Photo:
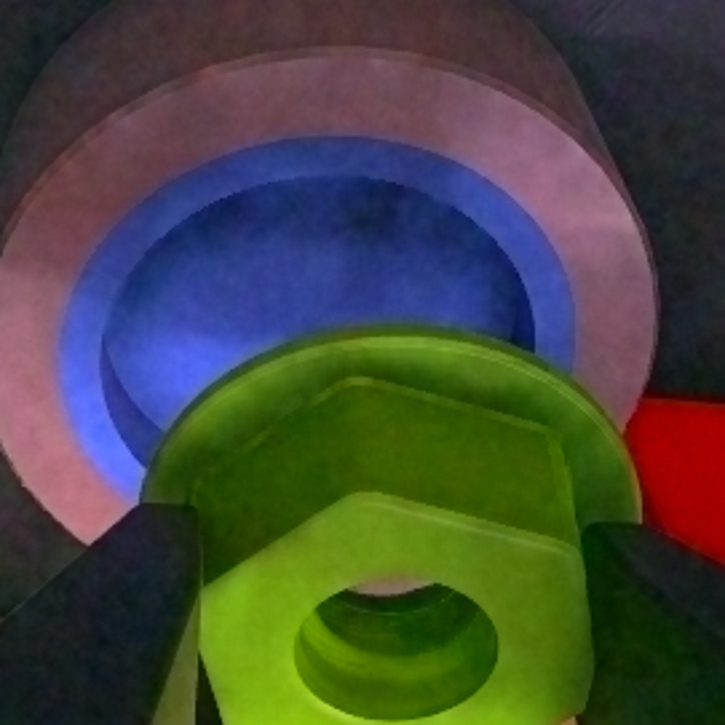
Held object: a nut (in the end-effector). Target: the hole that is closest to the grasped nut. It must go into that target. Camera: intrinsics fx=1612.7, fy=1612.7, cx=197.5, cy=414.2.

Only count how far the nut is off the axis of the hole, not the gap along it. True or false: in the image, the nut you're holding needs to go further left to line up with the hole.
True
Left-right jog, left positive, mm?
3.2 mm
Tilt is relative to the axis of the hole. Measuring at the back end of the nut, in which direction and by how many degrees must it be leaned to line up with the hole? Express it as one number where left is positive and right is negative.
-4°
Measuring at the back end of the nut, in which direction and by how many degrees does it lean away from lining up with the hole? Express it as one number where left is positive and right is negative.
+4°
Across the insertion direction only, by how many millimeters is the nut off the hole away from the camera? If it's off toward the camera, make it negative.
-3.3 mm
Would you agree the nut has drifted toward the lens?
Yes
